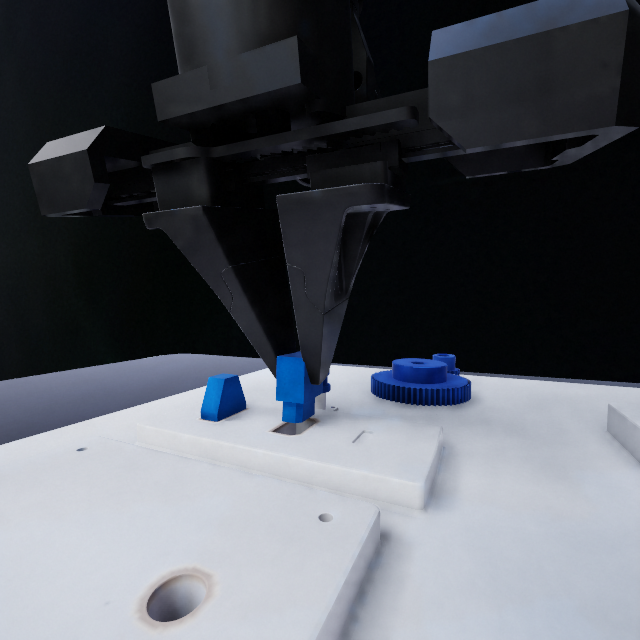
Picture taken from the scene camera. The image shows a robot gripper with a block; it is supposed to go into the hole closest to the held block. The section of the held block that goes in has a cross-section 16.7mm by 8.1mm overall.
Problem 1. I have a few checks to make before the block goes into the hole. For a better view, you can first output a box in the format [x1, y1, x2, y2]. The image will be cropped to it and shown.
[240, 340, 350, 450]
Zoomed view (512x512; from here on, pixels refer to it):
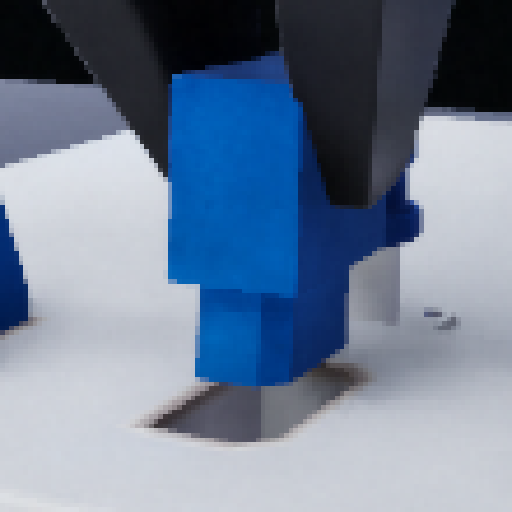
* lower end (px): [278, 359]
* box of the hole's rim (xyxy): [155, 358, 354, 440]
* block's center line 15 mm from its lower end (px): [283, 190]
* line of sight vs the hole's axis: 70.8 deg
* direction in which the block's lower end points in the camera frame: [-0.03, 1.00, 0.01]
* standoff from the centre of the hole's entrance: 3 mm
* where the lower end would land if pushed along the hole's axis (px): [279, 387]
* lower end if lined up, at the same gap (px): [262, 369]
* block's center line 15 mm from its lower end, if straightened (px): [277, 191]
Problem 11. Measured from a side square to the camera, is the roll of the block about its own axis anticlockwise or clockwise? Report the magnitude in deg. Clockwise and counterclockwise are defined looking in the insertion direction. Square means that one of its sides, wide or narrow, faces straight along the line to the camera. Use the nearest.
clockwise, 24.7 deg
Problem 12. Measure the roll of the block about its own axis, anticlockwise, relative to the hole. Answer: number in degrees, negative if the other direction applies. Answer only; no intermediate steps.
3.4
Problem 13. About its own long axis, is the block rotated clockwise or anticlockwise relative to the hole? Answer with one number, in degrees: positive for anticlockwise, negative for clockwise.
3.4
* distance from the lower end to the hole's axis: 3 mm
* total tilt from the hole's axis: 2.5 deg
